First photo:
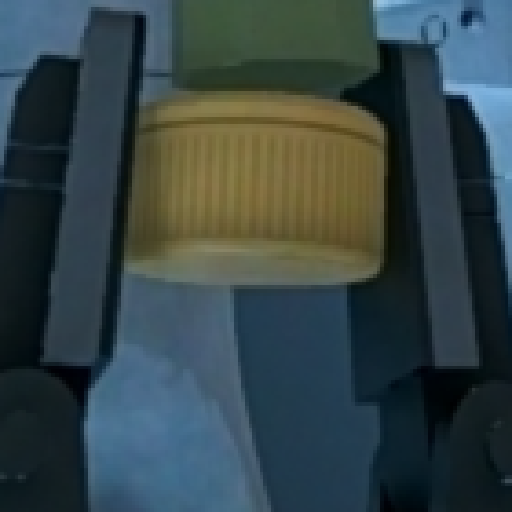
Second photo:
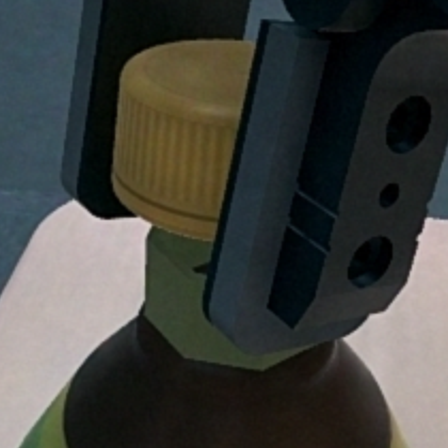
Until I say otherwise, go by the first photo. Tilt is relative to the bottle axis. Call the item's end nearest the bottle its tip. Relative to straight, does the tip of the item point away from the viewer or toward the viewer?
away
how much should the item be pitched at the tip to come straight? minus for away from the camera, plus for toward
+5.4°
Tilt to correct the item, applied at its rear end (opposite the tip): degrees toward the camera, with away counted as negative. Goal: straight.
-5.4°
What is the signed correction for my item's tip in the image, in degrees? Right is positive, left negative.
-4.6°
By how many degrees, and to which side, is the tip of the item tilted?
4.6° to the right
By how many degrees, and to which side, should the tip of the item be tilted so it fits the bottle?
4.6° to the left
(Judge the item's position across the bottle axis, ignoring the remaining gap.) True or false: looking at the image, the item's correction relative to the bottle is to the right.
True
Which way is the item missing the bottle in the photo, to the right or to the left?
It's missing it to the left.
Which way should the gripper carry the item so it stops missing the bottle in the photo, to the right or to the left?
It should carry it to the right.
